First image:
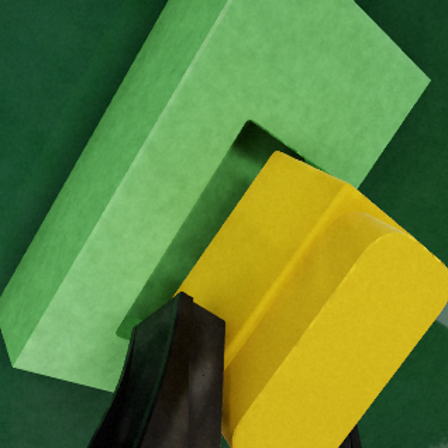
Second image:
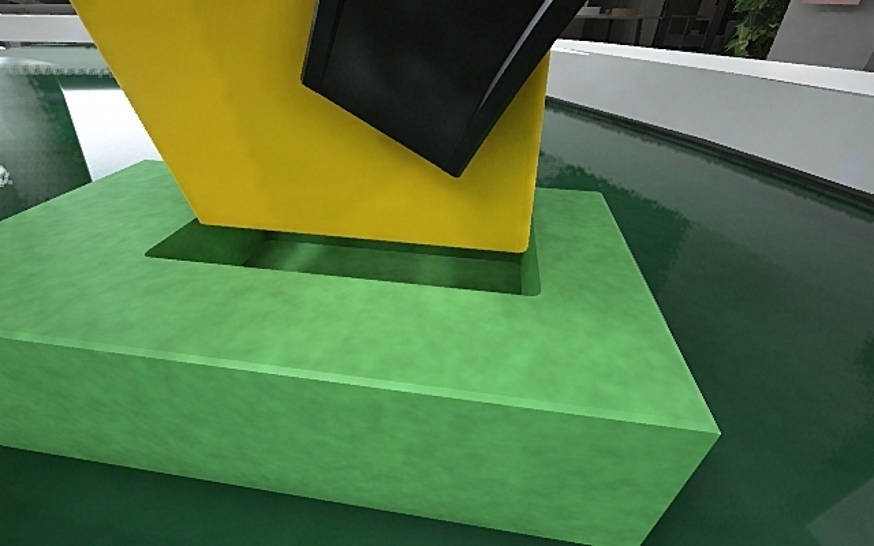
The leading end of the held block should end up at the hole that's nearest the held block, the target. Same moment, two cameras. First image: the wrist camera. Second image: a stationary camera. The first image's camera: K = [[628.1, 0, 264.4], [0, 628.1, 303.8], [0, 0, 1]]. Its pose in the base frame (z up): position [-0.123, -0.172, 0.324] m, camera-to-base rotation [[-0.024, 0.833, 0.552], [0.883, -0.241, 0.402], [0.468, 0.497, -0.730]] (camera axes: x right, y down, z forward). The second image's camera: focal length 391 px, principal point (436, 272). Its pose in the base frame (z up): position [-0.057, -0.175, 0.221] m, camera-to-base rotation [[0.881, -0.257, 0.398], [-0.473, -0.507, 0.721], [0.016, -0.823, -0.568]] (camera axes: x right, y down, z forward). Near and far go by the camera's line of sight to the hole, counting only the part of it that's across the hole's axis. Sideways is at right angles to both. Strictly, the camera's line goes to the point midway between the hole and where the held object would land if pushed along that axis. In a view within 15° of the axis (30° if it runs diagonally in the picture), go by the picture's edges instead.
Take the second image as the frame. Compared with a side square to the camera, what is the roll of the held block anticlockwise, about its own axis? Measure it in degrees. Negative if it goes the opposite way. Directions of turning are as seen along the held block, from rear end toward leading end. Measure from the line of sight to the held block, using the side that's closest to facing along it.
-25

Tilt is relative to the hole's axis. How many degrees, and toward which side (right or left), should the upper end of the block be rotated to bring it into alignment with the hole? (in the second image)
6° to the right

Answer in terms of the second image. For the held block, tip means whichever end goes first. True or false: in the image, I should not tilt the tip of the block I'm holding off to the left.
False

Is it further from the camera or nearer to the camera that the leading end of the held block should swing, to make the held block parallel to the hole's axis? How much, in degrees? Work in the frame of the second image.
7 degrees nearer

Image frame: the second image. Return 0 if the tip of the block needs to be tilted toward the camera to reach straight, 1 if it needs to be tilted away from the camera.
0

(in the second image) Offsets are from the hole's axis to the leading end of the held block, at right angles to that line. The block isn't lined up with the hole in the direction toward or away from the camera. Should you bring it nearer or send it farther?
Nearer

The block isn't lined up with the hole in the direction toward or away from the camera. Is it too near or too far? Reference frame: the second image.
Too far

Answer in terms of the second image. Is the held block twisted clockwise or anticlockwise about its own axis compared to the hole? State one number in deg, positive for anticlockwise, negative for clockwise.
-5

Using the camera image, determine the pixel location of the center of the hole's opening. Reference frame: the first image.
(228, 255)

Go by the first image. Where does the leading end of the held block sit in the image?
(249, 273)

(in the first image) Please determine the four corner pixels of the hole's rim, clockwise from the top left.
(248, 117), (337, 179), (212, 366), (113, 335)

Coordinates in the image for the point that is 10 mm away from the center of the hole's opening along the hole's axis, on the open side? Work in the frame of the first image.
(244, 271)

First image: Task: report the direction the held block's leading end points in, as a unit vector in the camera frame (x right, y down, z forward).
[-0.39, -0.39, 0.83]

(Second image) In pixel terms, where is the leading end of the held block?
(375, 191)

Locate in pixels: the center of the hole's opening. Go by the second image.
(362, 224)

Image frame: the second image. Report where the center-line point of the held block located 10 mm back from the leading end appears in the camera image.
(366, 146)

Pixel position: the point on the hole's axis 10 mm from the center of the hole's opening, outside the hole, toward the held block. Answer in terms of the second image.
(357, 176)

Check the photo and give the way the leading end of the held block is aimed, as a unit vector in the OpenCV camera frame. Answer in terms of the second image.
[0.07, 0.73, 0.68]

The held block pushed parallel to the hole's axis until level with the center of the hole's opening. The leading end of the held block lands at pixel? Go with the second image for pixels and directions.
(377, 211)

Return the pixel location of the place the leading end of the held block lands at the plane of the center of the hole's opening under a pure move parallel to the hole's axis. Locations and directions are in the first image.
(242, 266)
